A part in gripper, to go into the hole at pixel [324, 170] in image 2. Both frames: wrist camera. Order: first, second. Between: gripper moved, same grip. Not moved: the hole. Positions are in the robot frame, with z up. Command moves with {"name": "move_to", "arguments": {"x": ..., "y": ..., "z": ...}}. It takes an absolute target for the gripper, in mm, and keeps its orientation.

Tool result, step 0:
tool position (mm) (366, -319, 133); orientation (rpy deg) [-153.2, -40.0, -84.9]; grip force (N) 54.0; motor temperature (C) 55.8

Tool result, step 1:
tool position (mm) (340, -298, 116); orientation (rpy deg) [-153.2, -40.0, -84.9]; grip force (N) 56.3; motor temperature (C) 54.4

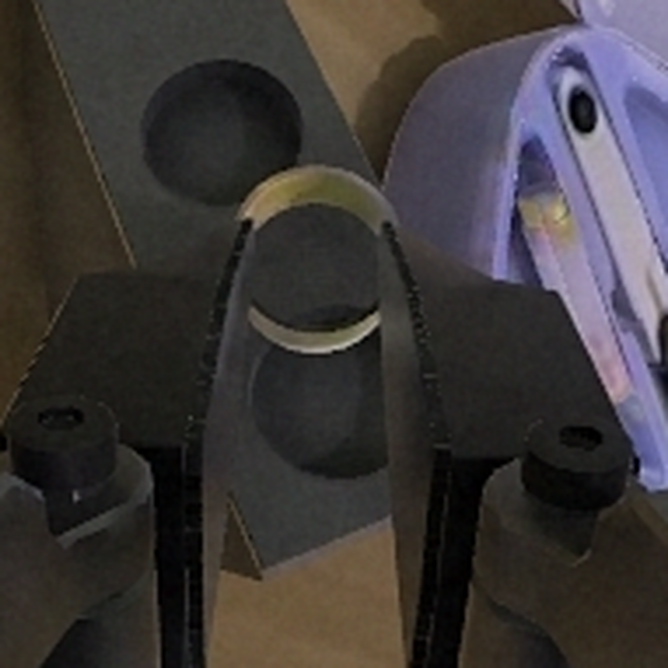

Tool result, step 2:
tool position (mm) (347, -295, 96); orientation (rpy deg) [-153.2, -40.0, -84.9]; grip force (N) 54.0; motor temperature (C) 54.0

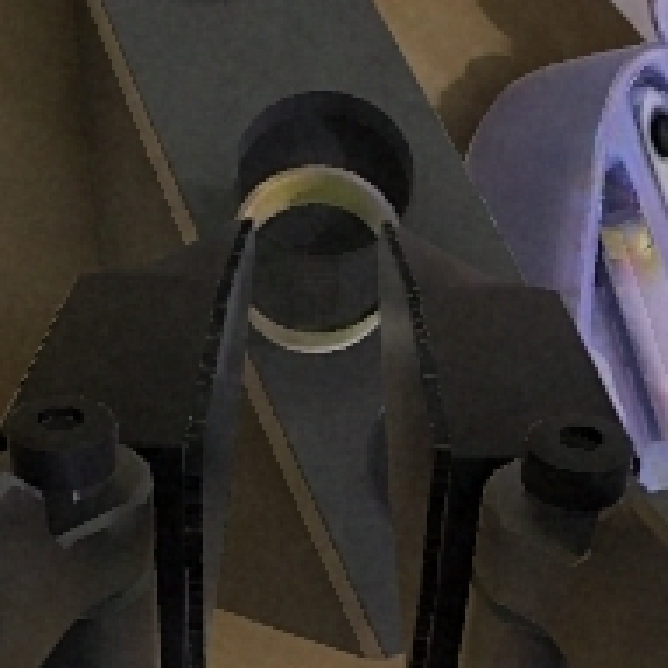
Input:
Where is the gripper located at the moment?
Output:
(347, -295, 96)

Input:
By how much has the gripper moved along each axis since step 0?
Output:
(-19, 24, -37)
